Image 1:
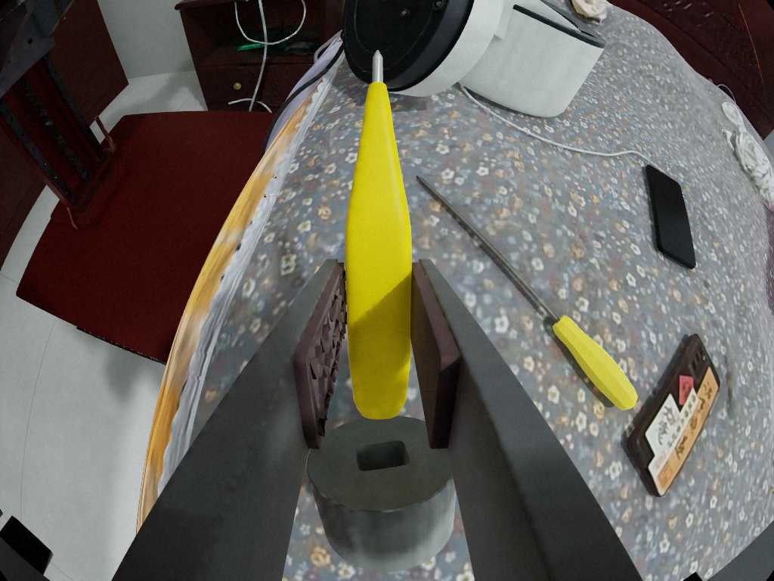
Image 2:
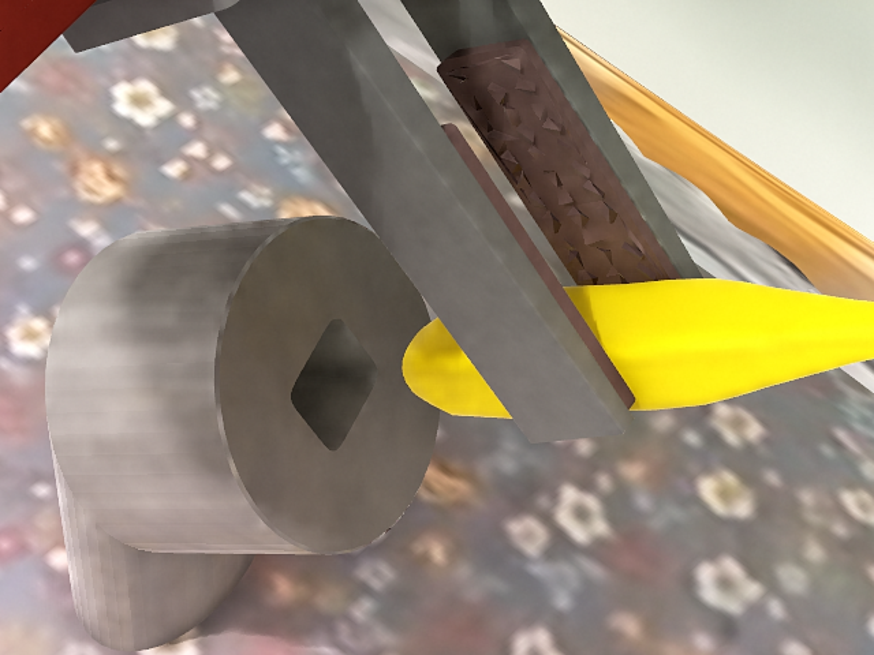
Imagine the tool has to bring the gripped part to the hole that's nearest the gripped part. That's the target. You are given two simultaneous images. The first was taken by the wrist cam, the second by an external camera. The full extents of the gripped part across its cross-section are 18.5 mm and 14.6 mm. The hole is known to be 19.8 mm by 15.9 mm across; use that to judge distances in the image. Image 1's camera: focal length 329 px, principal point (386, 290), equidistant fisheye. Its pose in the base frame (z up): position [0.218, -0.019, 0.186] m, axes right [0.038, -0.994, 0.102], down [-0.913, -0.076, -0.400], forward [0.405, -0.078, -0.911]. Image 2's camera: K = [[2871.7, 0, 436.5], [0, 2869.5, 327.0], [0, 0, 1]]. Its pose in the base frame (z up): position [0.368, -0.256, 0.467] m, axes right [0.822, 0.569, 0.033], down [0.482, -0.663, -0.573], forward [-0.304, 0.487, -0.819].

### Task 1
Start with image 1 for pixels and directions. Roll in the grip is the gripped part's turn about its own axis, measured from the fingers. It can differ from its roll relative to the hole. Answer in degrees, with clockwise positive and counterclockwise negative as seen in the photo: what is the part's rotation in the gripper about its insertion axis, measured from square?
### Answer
-3°

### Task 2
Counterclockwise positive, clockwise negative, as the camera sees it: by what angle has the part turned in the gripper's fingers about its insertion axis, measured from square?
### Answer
3°

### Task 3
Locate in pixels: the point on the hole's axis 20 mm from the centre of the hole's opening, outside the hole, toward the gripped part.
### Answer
(377, 413)

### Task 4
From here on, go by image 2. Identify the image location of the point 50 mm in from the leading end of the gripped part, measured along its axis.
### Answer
(657, 345)

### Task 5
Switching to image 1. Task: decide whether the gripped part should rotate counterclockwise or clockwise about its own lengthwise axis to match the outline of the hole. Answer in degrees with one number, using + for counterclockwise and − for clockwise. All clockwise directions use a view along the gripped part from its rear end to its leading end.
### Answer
6

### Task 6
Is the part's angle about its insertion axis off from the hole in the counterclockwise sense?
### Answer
No.

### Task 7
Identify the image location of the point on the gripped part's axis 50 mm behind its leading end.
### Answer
(378, 262)

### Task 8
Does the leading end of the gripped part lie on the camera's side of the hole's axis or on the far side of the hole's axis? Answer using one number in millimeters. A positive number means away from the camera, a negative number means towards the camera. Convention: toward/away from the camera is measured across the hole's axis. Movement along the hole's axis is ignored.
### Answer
-5

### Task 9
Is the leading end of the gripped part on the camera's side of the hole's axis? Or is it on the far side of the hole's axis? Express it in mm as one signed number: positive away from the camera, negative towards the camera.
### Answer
-5

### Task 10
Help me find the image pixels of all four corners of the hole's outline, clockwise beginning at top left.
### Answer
(354, 446), (402, 439), (411, 463), (358, 472)

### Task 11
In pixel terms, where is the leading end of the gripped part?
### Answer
(379, 410)

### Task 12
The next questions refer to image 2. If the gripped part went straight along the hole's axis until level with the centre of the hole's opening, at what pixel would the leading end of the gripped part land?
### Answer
(318, 365)

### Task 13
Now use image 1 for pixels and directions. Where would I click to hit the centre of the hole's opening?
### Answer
(381, 455)

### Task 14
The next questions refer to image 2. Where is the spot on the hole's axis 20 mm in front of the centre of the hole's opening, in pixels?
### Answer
(424, 380)

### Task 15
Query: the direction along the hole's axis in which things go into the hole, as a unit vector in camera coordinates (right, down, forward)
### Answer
[-0.77, 0.04, 0.64]

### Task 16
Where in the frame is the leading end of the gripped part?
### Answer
(428, 360)

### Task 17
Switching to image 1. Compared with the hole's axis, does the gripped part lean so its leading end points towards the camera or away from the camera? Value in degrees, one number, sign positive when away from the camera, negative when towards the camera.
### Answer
4

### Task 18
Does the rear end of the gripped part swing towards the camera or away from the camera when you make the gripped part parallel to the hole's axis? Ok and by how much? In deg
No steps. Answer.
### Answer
away, 4°

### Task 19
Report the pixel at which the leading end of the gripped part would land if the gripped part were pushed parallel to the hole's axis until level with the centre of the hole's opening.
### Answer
(384, 463)

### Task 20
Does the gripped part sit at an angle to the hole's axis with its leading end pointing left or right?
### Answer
left

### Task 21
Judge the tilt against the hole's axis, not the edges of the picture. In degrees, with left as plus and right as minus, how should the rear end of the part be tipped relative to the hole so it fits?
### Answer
+3°

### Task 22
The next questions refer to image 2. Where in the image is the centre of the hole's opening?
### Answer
(335, 384)
